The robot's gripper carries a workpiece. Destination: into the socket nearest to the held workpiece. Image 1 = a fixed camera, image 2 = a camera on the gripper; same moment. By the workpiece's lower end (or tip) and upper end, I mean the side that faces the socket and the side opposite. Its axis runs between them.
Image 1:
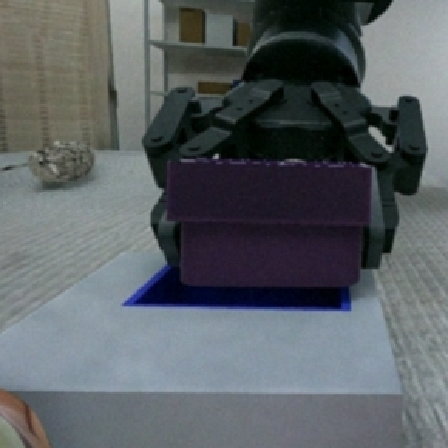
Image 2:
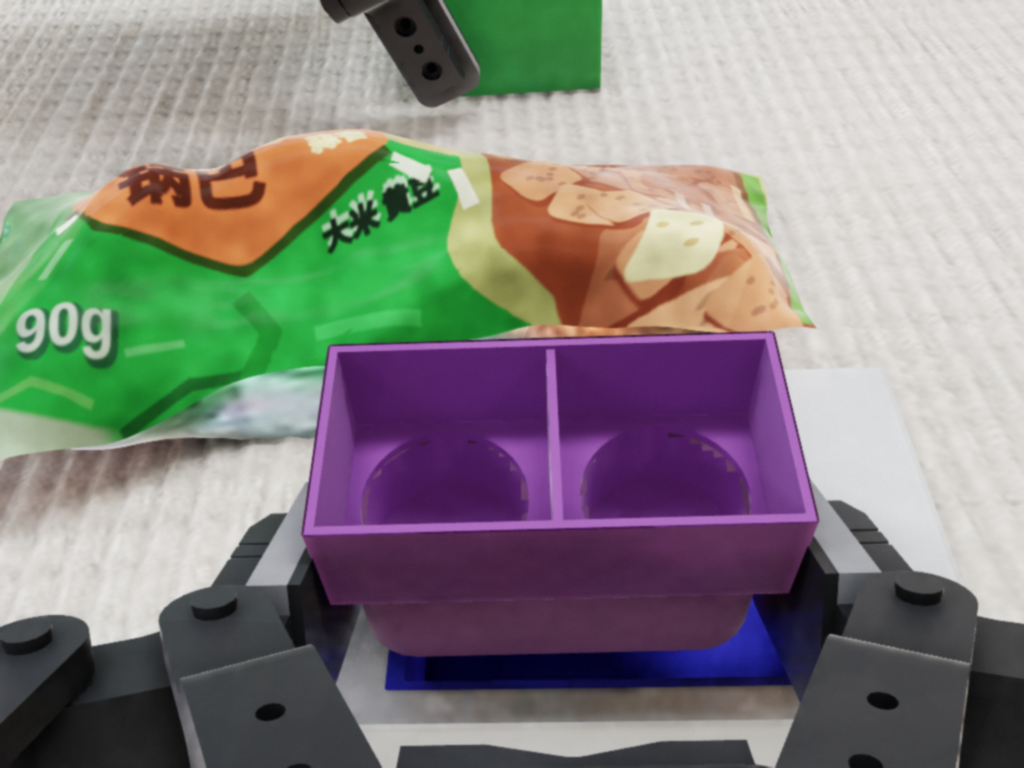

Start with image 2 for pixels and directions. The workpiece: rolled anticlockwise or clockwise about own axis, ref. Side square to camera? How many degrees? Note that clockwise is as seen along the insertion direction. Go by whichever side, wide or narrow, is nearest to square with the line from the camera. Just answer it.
Anticlockwise, 2°
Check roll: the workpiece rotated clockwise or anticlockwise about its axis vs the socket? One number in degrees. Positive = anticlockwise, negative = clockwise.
1
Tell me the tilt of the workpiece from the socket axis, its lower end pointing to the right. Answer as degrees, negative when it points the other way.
-1
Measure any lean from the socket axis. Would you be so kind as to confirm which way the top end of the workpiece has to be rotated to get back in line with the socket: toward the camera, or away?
Away
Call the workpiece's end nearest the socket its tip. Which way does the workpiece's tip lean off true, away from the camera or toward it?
Away
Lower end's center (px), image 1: (275,271)
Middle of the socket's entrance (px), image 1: (251,281)
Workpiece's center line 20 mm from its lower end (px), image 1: (276,215)
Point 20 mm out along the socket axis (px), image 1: (252,227)
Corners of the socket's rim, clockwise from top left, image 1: (132,304), (178,260), (339,265), (342,308)
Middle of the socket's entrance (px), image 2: (607,586)
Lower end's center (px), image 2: (554,571)
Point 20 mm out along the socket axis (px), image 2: (610,512)
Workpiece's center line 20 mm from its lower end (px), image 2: (554,504)
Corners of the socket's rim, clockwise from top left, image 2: (419,510), (786,503), (827,676), (403,681)
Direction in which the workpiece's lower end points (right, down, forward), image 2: [0.04, 0.63, 0.77]
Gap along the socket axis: 4 mm
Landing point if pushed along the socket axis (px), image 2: (555,585)
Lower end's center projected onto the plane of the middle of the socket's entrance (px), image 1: (274,282)
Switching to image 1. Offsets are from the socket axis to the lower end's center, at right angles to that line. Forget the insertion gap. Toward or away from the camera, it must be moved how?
Away from the camera
